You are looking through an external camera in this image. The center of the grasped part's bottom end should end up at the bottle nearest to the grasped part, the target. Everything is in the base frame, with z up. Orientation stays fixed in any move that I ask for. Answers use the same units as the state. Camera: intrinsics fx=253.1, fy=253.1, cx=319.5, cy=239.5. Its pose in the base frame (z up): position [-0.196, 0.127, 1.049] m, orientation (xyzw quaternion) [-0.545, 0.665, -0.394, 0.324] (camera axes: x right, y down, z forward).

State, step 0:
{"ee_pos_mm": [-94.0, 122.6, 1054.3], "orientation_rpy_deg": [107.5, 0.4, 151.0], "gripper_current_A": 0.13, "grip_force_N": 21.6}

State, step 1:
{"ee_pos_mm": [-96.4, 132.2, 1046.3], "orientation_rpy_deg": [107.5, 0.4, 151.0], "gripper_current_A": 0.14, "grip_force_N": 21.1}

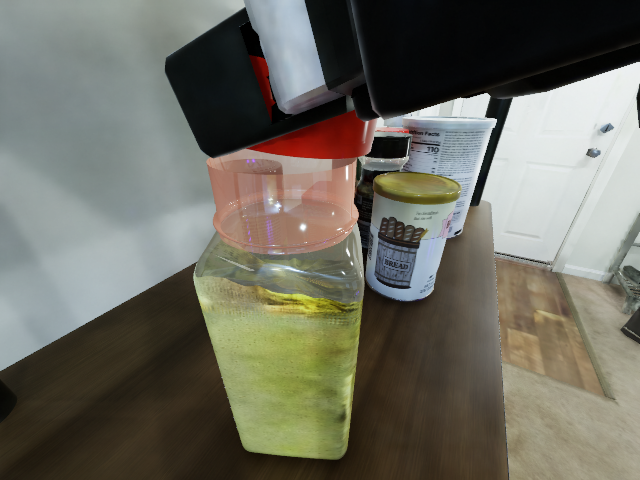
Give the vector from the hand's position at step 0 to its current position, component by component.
[-2.4, 9.6, -8.0]
